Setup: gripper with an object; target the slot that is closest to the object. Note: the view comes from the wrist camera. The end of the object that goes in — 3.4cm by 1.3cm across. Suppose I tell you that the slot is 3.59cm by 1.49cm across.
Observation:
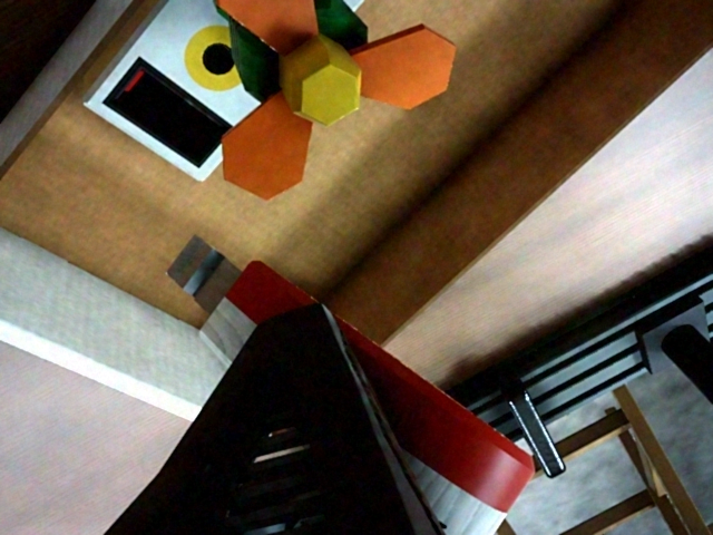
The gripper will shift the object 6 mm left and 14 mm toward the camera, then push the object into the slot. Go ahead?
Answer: No. Tilt the object's back end 19° left and 10° away from the camera, pivoting on its leading end. Roll it 4° counterclockwise, as seen from its back end. Then make that move, and push it straight in.
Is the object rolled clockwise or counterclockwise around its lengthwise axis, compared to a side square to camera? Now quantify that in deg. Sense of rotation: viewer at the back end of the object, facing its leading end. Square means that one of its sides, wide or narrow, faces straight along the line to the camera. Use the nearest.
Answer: counterclockwise, 6°
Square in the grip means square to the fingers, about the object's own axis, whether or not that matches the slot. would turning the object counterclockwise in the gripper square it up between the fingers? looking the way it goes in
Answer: no
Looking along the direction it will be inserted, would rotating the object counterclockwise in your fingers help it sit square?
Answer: No
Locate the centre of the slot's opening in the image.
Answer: (171, 115)
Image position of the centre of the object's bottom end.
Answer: (222, 280)
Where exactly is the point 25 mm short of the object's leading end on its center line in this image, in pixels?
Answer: (262, 314)
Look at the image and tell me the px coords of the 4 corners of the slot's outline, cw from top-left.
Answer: (140, 63), (228, 128), (198, 162), (109, 102)
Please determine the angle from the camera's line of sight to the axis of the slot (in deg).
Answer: 24°
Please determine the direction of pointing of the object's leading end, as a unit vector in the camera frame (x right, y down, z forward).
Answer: [-0.57, -0.34, 0.75]
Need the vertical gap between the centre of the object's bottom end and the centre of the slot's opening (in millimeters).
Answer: 86 mm
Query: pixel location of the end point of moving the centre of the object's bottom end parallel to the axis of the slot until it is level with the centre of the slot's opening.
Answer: (194, 146)
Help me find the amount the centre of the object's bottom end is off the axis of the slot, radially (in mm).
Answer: 15 mm
